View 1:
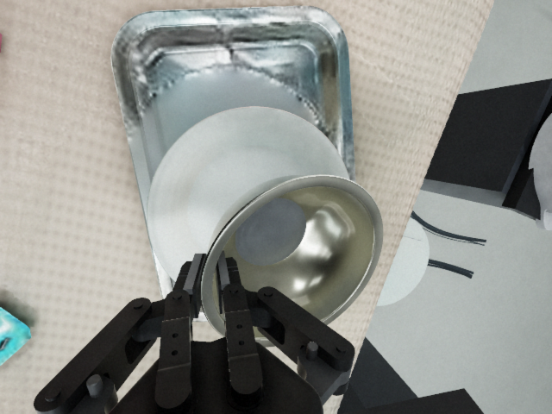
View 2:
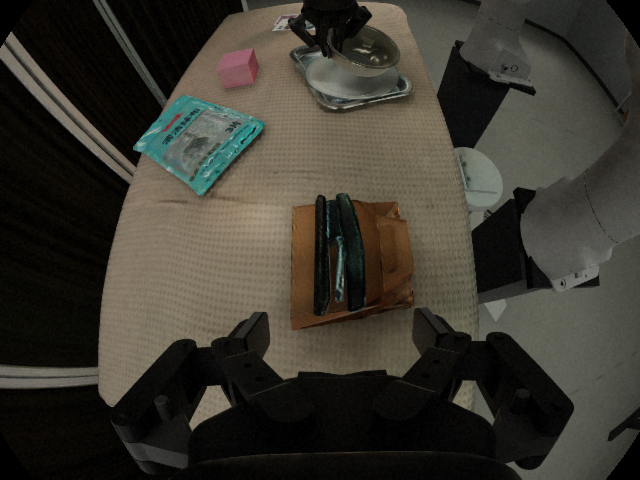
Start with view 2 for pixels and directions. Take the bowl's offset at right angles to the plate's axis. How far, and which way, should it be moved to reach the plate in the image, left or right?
7.4 mm left

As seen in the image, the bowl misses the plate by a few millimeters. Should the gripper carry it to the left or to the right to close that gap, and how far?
To the left, 7.4 mm

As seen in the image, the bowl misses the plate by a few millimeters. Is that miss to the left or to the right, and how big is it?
To the right, 7.4 mm

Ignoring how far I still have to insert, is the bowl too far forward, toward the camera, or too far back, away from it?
It's too far forward.

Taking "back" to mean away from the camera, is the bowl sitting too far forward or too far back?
too far forward

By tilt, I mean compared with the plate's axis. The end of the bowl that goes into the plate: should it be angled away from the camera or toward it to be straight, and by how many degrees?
Toward the camera, 9.5°

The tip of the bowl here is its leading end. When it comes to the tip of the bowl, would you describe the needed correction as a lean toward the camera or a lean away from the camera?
Toward

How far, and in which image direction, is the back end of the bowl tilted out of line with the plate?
13.5° to the right

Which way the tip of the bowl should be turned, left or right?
It should be turned to the right.

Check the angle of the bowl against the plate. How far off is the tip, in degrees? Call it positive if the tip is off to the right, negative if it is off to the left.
-13.5°
